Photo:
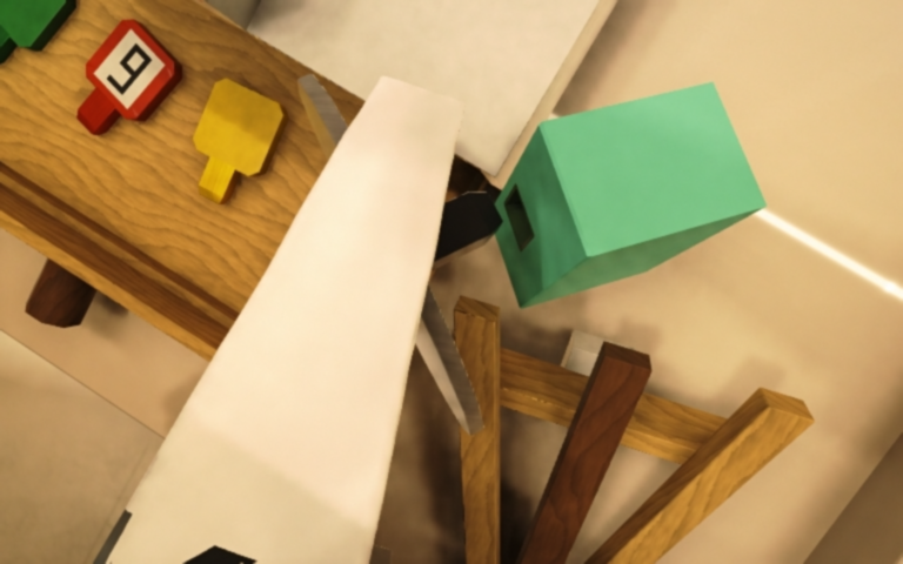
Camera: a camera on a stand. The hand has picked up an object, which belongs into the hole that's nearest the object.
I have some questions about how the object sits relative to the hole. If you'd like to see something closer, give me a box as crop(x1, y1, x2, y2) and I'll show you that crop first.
crop(370, 100, 560, 290)
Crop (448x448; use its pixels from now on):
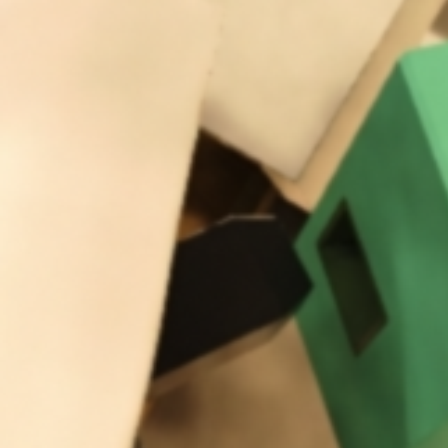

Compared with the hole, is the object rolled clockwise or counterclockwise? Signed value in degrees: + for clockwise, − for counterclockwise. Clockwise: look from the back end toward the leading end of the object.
2

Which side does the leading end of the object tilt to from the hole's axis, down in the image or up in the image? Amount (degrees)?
Up, 11°

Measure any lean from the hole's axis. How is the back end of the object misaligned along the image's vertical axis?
Tilted down

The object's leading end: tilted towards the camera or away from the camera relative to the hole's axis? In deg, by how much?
Towards, 2°

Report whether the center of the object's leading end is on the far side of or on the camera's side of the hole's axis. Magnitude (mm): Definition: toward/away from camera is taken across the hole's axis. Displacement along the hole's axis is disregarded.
Camera's side, 4.9 mm

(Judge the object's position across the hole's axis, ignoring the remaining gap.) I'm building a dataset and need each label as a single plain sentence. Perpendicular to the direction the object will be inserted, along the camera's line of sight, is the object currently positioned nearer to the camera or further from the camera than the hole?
It is positioned nearer to the camera.

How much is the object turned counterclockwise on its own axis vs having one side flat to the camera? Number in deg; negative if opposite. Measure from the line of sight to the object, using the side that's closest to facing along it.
11

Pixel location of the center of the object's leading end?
(291, 261)

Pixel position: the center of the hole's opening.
(350, 280)

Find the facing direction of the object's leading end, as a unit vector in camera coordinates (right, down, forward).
[0.89, -0.44, 0.14]

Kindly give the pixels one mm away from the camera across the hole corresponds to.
3.4

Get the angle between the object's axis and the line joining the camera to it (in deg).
75°

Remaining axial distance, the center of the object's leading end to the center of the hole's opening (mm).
6.6 mm

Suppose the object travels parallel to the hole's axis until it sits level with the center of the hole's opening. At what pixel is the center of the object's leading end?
(359, 244)
